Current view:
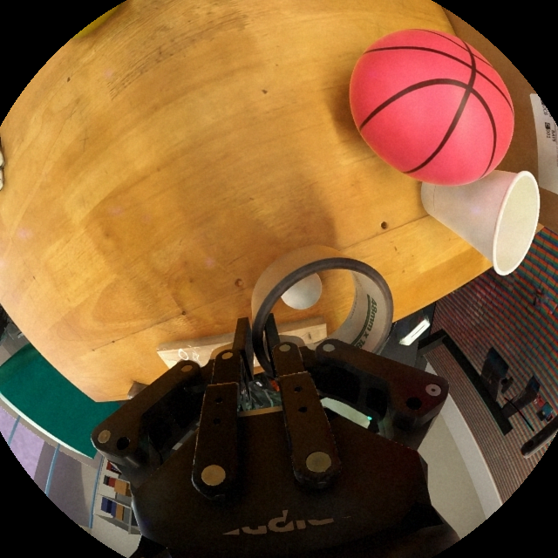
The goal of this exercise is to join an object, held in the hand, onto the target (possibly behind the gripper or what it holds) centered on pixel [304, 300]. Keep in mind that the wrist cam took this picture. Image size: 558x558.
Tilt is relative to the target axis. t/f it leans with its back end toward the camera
true
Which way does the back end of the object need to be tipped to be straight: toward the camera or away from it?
The back end needs to be tipped away from the camera.
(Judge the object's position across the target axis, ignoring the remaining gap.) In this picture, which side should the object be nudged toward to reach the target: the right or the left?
It should be nudged toward the left.
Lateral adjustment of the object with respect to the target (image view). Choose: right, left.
Left
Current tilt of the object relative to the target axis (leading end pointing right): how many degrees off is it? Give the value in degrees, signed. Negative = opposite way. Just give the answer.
-7
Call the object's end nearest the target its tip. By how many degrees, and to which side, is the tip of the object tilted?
7° to the left
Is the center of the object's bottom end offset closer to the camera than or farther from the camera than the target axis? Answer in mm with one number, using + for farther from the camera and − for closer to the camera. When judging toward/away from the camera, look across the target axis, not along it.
-6.6
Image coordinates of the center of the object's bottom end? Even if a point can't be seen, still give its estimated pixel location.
[310, 302]
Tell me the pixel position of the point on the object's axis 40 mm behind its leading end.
[327, 327]
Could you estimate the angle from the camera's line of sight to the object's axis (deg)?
28 degrees
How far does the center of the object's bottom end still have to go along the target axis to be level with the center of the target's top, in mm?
13.9 mm
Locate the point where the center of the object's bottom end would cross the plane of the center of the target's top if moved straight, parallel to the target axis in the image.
[306, 293]
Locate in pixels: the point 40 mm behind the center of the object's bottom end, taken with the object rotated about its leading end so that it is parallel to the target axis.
[323, 339]
